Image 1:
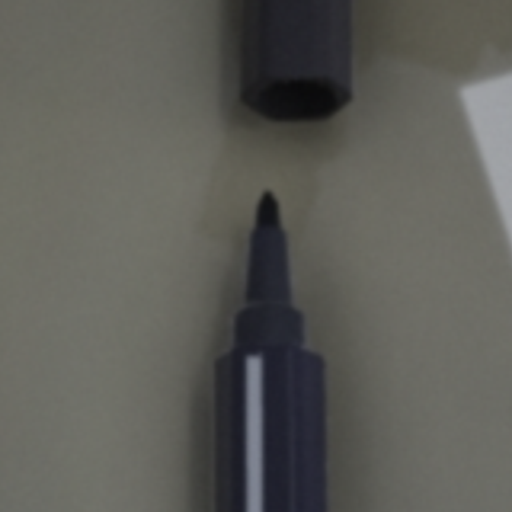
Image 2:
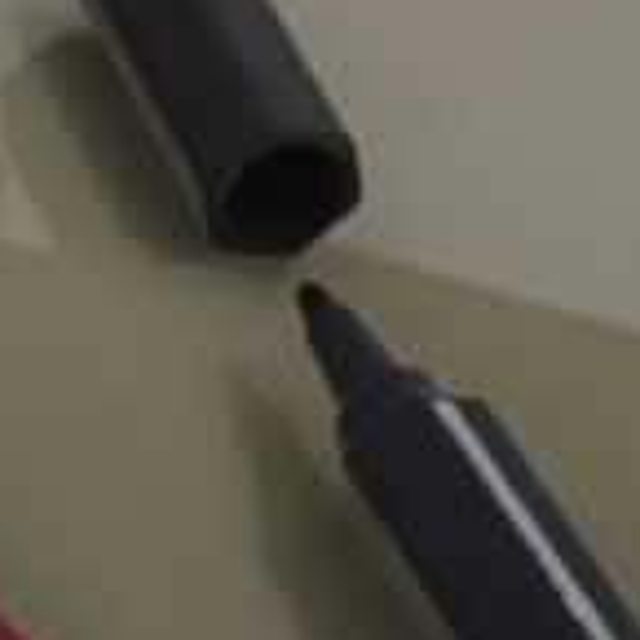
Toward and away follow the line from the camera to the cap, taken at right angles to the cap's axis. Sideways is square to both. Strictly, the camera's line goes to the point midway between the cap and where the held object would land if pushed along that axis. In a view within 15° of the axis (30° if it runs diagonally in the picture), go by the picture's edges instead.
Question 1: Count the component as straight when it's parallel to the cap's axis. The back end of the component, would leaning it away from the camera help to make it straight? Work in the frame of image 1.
Yes
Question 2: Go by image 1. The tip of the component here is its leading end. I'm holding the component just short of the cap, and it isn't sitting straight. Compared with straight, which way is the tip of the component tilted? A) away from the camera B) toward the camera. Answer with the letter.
A
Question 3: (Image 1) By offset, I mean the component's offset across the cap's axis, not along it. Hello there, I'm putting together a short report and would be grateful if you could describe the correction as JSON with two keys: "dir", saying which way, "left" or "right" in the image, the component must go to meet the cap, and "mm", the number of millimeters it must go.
{"dir": "right", "mm": 3}
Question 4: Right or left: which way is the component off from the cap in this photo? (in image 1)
It's off to the left.
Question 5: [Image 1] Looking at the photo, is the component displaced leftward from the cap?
Yes
